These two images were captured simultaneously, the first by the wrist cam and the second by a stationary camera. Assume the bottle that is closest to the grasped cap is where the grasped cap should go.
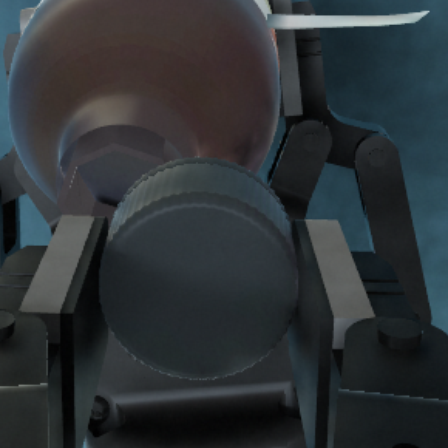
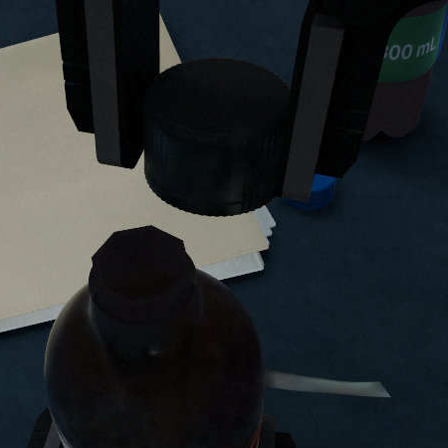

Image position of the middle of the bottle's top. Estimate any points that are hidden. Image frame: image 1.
(120, 201)
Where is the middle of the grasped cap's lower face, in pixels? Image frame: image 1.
(200, 243)
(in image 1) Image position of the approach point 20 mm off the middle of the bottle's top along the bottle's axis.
(108, 255)
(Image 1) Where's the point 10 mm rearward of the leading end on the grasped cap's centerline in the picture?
(199, 267)
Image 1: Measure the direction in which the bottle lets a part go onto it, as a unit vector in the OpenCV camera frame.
[0.03, -0.39, 0.92]
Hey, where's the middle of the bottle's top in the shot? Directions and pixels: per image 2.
(141, 263)
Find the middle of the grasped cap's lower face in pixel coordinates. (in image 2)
(214, 171)
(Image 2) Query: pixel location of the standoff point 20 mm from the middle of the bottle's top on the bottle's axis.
(134, 208)
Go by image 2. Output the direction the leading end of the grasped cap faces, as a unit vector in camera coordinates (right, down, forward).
[0.00, 0.69, 0.72]
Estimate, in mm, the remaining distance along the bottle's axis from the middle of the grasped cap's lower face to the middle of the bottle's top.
28.0 mm
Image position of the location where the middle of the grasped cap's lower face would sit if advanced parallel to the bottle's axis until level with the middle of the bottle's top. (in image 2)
(214, 252)
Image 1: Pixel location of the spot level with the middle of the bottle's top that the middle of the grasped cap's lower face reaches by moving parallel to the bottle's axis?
(205, 168)
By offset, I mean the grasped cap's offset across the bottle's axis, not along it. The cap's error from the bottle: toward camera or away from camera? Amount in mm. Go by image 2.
Away from camera, 2.1 mm.
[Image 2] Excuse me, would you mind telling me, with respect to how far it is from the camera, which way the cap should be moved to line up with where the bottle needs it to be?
Nearer the camera
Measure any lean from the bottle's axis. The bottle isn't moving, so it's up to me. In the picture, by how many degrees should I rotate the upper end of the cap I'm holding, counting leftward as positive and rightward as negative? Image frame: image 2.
3°
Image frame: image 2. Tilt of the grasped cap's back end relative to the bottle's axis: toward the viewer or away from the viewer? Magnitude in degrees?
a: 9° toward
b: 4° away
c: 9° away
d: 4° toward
c
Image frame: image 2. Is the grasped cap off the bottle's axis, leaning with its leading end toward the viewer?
yes
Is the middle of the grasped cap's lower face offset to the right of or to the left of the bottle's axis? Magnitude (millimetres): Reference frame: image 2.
17.7 mm right
